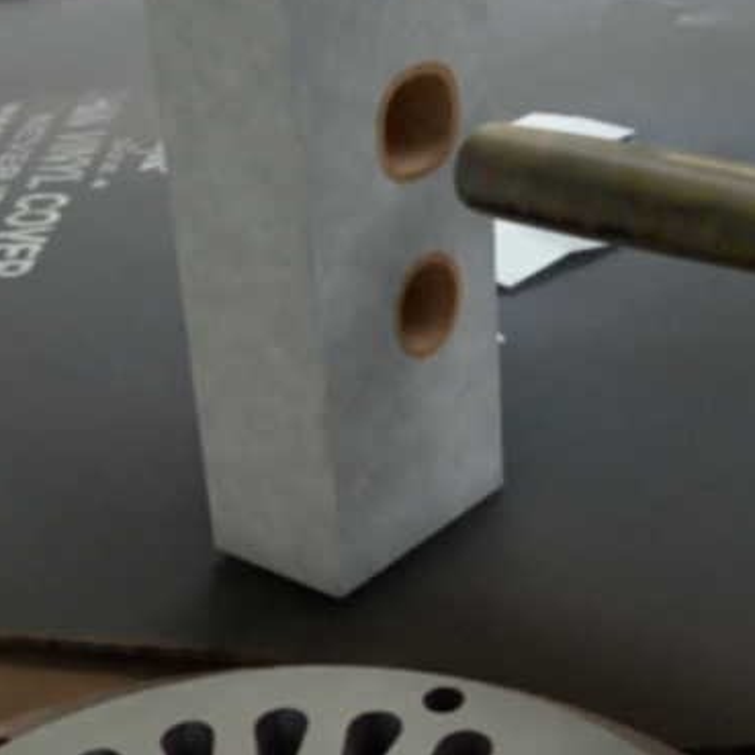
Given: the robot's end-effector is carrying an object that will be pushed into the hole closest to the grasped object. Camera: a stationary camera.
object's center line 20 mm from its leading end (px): (610, 191)

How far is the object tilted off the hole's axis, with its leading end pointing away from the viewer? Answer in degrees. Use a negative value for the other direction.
-0.9
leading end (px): (472, 165)
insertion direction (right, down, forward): [-0.73, -0.26, 0.63]
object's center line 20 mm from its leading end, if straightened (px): (609, 188)

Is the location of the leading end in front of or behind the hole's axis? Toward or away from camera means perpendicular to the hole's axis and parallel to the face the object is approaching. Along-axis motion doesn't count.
behind

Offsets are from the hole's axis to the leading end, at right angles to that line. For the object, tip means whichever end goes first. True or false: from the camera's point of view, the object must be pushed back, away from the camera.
False

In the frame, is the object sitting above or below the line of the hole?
Below

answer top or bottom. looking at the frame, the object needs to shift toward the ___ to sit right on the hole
top
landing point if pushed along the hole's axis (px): (431, 157)
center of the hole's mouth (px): (418, 122)
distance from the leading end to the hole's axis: 5.6 mm
